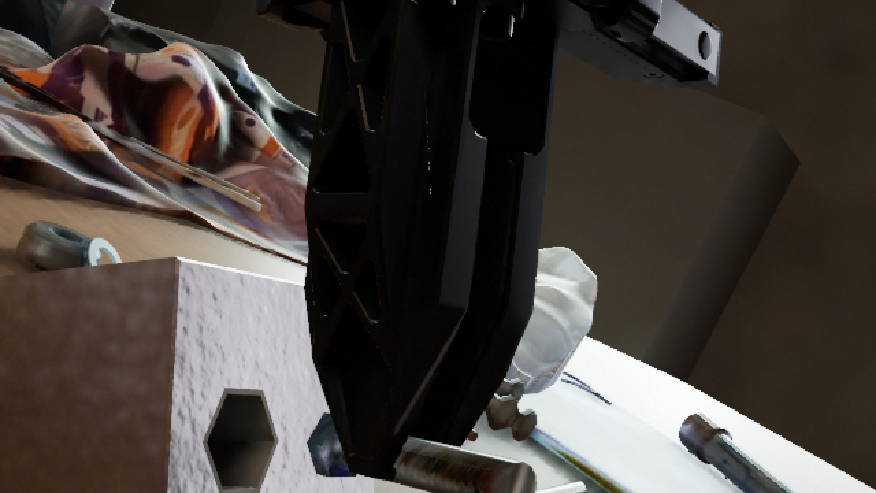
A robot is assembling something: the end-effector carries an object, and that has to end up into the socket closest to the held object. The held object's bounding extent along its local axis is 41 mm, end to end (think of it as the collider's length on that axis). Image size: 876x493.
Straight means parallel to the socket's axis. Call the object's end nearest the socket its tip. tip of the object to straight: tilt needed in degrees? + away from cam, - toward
-12°

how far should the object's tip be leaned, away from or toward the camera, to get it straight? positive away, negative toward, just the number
-12°

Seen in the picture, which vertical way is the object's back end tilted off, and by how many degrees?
Down, 8°

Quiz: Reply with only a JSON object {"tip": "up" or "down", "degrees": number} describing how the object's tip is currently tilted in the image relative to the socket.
{"tip": "up", "degrees": 8}

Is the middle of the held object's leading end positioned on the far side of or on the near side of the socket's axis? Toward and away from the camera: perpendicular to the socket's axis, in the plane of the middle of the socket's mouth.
far side

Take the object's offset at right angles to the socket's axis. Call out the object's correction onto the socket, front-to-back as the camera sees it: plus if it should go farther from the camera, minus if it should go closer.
-8.3 mm

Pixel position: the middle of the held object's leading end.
(331, 442)

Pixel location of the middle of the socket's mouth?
(242, 441)

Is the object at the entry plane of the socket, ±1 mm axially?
no

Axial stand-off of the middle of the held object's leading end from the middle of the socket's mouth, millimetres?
12.4 mm

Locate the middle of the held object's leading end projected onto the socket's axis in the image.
(301, 442)

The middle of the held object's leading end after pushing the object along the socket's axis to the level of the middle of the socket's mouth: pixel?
(274, 441)

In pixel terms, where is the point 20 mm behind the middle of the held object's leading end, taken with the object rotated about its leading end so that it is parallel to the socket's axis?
(433, 444)
